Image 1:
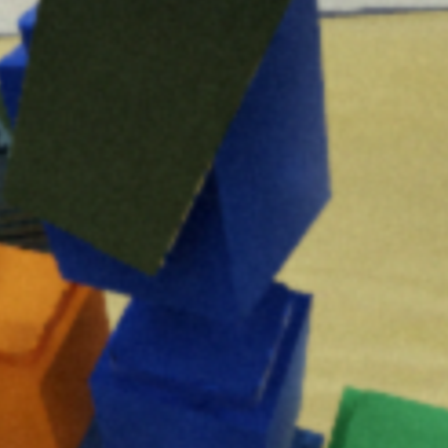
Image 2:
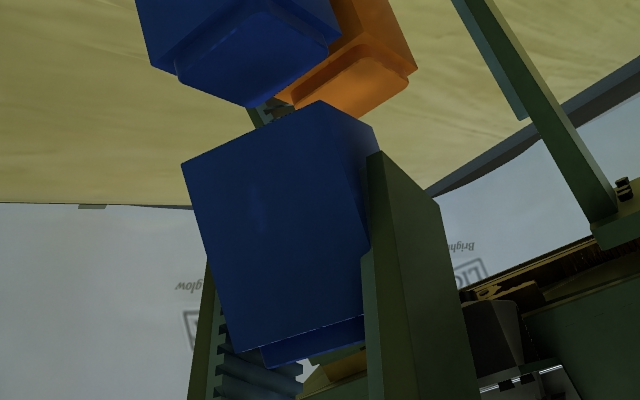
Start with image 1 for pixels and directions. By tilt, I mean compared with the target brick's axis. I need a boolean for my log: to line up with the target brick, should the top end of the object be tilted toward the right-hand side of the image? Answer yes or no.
yes
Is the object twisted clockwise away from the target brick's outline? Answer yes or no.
Yes
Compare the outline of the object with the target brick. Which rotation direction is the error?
Clockwise
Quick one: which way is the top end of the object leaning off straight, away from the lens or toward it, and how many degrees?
Away from the lens, 8.4°
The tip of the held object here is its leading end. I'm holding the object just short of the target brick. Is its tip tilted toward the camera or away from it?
Toward the camera.
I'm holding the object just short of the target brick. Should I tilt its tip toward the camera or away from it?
Away from the camera.
